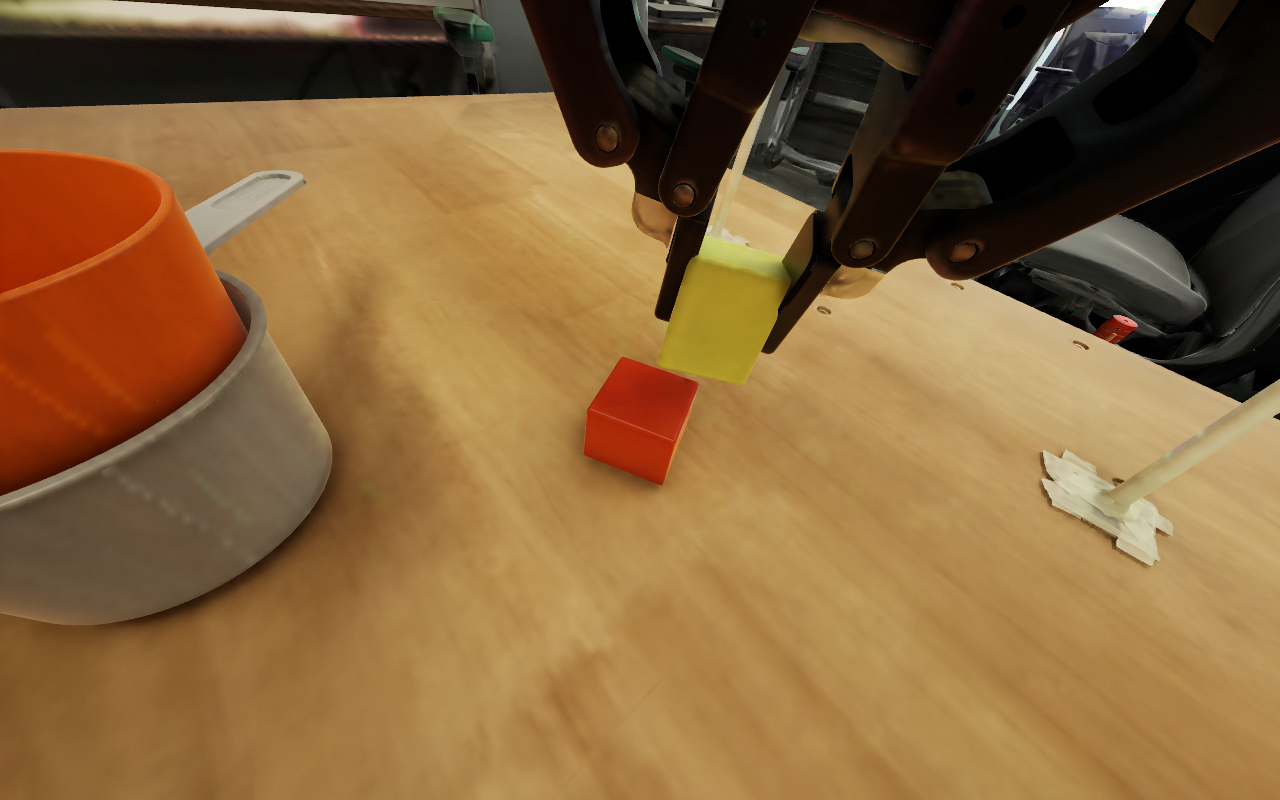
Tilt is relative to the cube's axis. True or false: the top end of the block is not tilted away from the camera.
False
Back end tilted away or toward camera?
away
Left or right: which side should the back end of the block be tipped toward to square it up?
Left
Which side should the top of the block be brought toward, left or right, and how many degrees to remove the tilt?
Left, 5°
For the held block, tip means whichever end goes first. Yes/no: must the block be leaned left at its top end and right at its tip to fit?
yes
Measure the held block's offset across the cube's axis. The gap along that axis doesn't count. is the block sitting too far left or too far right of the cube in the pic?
too far right
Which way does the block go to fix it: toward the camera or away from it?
Toward the camera, 5 mm.
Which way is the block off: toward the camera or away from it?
Away from the camera, 5 mm.
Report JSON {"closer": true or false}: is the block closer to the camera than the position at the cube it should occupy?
{"closer": false}
